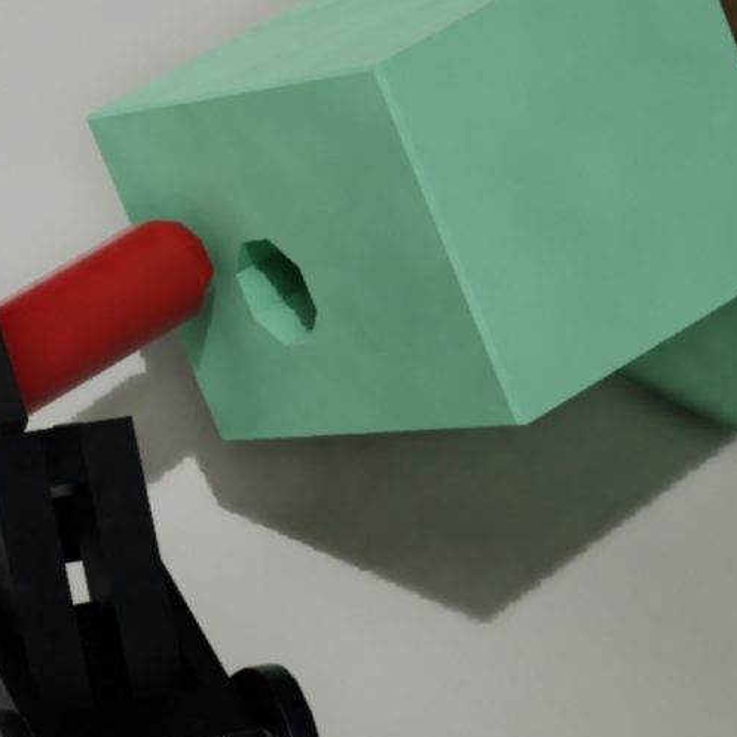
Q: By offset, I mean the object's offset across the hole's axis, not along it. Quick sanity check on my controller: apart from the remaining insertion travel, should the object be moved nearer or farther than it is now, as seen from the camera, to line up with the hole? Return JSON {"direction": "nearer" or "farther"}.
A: {"direction": "nearer"}
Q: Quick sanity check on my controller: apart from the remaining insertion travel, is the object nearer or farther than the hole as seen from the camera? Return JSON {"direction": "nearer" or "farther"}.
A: {"direction": "farther"}
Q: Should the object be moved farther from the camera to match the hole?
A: No
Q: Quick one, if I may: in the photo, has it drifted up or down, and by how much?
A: Up, 7 mm
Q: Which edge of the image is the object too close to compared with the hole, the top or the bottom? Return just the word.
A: top
